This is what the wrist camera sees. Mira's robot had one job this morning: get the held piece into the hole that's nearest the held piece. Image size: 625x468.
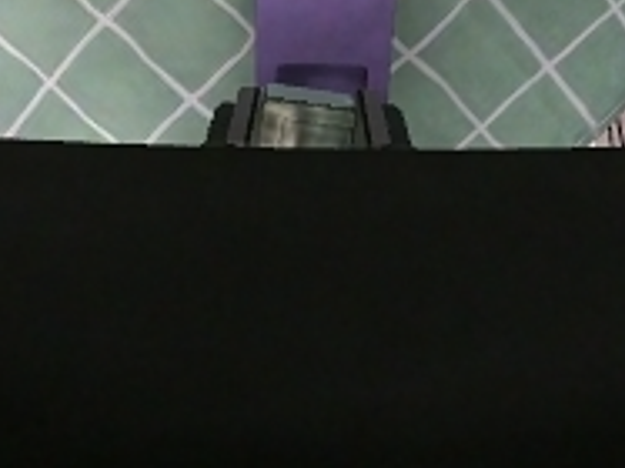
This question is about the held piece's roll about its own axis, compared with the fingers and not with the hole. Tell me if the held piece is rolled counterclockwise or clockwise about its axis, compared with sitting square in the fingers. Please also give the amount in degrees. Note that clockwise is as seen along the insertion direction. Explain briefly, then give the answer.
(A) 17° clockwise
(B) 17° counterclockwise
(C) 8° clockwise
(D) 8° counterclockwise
Across its leading end, its midline runs from (259, 112) to (347, 124)
Square in the fingers, that would run from (258, 118) to (348, 118)
So it's rolled about 8° clockwise
Answer: C
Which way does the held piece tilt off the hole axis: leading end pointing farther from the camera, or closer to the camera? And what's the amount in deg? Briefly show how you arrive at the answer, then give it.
Leading end at (303, 118)
10 mm back along its center line: (304, 127)
If it were straight, that would be at (304, 131)
The difference has a component of 3.3 px closer to the camera
At about 2.76 px/mm, that's 3.3 / 2.76 = 1.2 mm
Its tail end leans asin(1.2 / 10) = 7° that way, so its leading end points farther from the camera
Answer: farther, 7°
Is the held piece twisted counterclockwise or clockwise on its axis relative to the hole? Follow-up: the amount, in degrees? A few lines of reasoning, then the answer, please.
Across its leading end, its midline runs from (259, 112) to (347, 124)
Matched to the hole, that would run from (258, 117) to (348, 118)
So it's rolled about 8° clockwise
Answer: clockwise, 8°
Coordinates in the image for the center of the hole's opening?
(321, 96)
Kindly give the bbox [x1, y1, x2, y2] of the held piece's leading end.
[255, 81, 353, 154]
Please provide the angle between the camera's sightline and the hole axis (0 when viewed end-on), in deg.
23°
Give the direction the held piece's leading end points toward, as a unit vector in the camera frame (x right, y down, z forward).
[-0.07, -0.24, 0.97]
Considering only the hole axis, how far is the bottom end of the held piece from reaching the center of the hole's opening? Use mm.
Unclear at this size: probably 0 to 21 mm. A closer look would help.
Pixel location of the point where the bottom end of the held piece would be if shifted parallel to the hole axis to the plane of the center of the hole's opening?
(302, 105)
